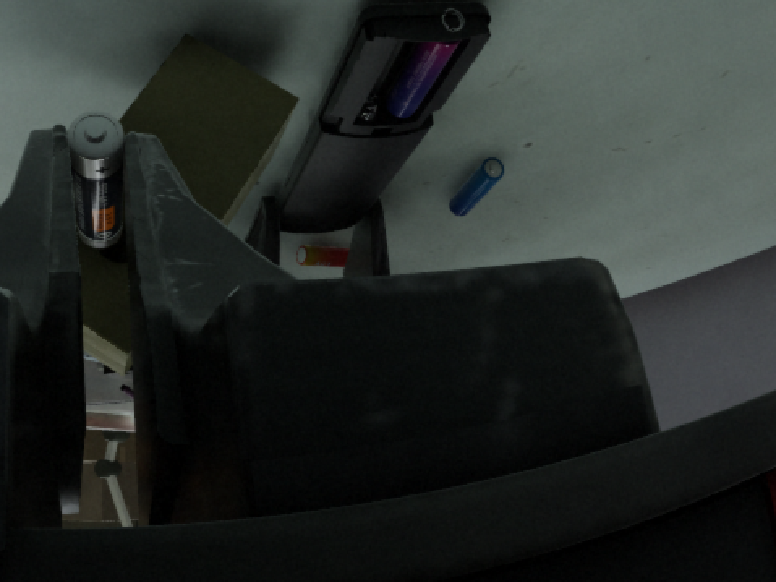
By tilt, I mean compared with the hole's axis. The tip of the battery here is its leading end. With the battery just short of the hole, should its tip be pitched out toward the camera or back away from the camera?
Back away from the camera
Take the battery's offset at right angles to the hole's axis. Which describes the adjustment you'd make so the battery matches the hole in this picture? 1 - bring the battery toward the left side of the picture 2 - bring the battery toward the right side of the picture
2
